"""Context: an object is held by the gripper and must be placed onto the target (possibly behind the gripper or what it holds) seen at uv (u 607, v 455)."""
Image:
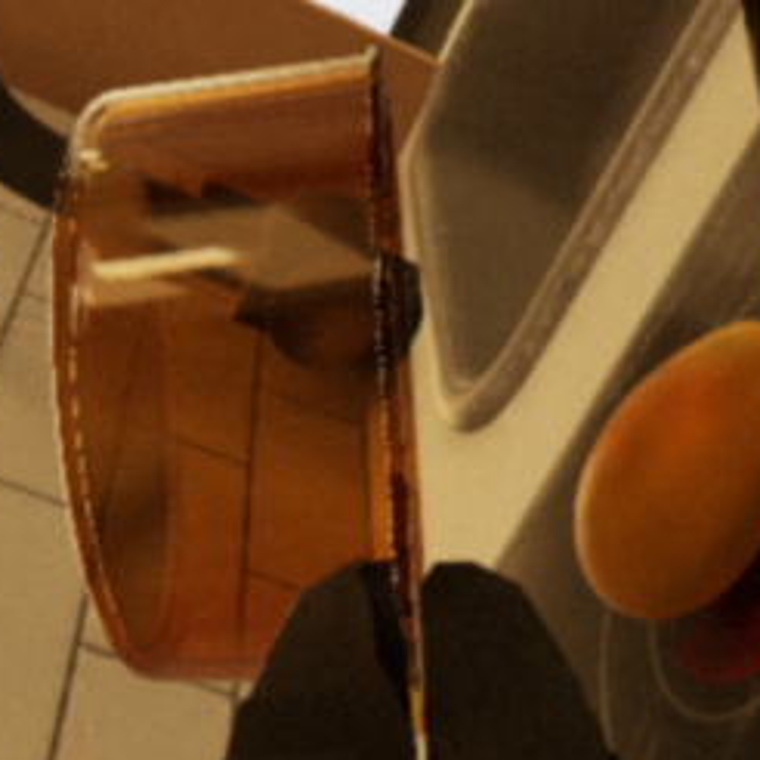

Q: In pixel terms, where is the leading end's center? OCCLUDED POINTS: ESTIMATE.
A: (406, 369)

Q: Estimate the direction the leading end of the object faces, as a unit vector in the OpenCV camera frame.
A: [1.00, -0.07, 0.00]

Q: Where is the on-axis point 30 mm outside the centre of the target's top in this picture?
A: (413, 375)

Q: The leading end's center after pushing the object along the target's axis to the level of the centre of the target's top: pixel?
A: (609, 453)

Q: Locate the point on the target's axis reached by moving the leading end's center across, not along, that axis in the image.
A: (404, 371)

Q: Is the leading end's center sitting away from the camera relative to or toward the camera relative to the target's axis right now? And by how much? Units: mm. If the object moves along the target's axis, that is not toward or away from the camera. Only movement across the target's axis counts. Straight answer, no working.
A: toward, 0.4 mm

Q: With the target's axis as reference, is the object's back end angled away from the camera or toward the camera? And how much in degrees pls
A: away, 15 degrees

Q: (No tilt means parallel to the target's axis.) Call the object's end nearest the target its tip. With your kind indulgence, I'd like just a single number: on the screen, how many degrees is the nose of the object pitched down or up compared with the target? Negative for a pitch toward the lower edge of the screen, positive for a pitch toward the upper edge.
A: +26°

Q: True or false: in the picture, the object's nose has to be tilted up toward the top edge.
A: False

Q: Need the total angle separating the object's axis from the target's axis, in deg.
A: 30 degrees
